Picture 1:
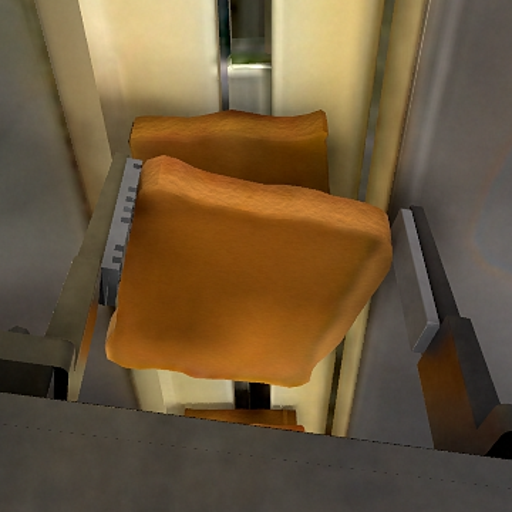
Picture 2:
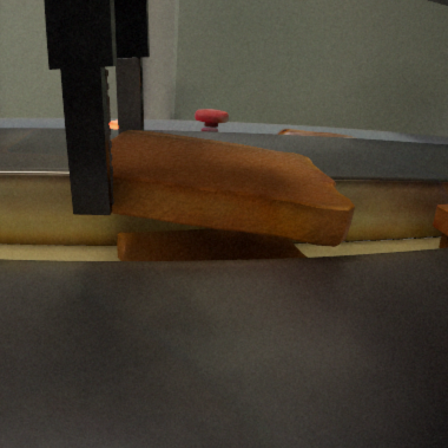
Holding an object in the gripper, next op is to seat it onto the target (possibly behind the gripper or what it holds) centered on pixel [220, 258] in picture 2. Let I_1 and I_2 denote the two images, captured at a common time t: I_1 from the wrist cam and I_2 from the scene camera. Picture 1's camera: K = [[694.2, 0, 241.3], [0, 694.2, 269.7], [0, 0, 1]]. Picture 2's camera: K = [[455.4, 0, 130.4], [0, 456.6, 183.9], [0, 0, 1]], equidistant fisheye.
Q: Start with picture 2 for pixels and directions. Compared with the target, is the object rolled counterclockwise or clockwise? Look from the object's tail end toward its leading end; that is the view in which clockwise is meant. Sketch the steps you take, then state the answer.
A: Across its leading end, its midline runs from [101, 176] to [328, 210]
Matched to the target, that would run from [97, 188] to [316, 198]
So it's rolled about 18° clockwise
So: clockwise

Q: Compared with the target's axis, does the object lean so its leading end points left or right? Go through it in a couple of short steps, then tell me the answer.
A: Leading end at [215, 193]
10 mm back along its center line: [219, 169]
If it were straight, that would be at [217, 168]
The difference has a component of 1.6 px right
At about 2.59 px/mm, that's 1.6 / 2.59 = 0.6 mm
Its tail end leans asin(0.6 / 10) = 3° that way, so its leading end points left
So: left
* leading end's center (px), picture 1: [237, 277]
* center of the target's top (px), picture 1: [239, 227]
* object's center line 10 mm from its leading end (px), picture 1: [236, 302]
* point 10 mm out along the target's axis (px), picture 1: [238, 247]
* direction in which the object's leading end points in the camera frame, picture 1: [0.05, -0.78, 0.63]
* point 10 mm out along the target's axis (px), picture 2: [222, 236]
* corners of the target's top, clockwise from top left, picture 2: [114, 228], [277, 224], [346, 292], [130, 309]
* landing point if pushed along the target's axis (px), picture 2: [208, 258]
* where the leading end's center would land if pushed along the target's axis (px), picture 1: [239, 217]
